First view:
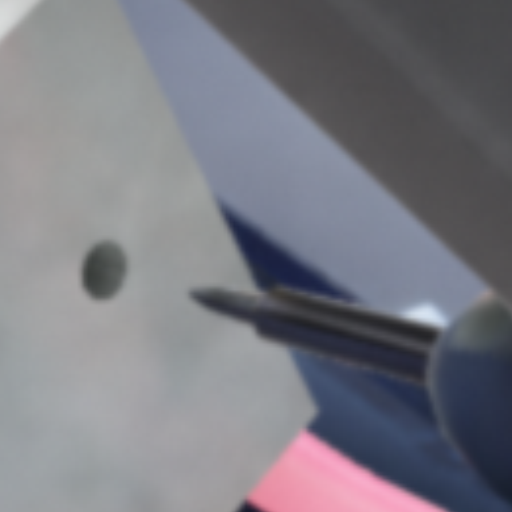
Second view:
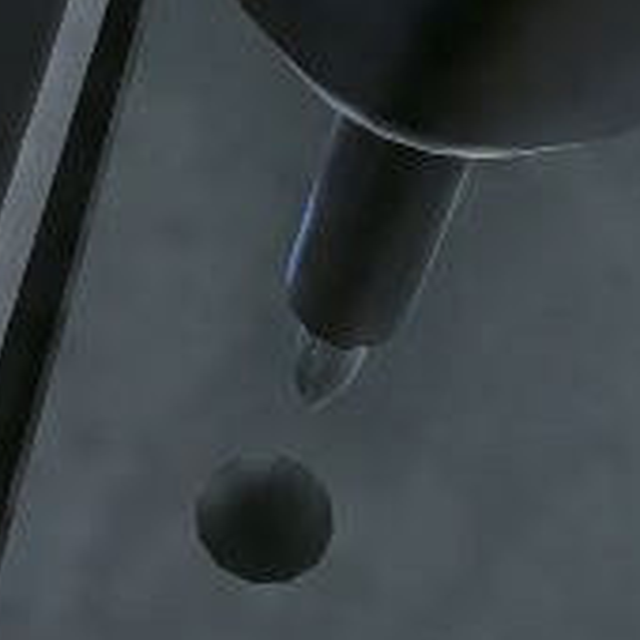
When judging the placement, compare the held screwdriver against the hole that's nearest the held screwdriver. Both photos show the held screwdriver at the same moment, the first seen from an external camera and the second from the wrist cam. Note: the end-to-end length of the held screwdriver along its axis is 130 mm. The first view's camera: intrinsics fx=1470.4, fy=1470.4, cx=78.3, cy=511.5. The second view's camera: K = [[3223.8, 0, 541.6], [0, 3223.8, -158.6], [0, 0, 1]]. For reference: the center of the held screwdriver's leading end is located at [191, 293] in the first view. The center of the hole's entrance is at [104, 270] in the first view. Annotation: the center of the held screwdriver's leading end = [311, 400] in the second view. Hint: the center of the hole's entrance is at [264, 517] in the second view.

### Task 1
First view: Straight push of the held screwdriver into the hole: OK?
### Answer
Yes. It's lined up and straight, so push it straight in.
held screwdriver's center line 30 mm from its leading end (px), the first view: [462, 363]
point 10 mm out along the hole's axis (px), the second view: [300, 425]
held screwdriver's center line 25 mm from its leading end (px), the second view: [421, 90]
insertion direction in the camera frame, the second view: [-0.22, 0.54, 0.81]
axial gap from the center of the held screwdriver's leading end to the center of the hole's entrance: 12 mm
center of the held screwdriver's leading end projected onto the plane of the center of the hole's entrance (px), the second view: [266, 516]
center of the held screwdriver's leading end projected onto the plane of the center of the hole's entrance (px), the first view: [104, 271]
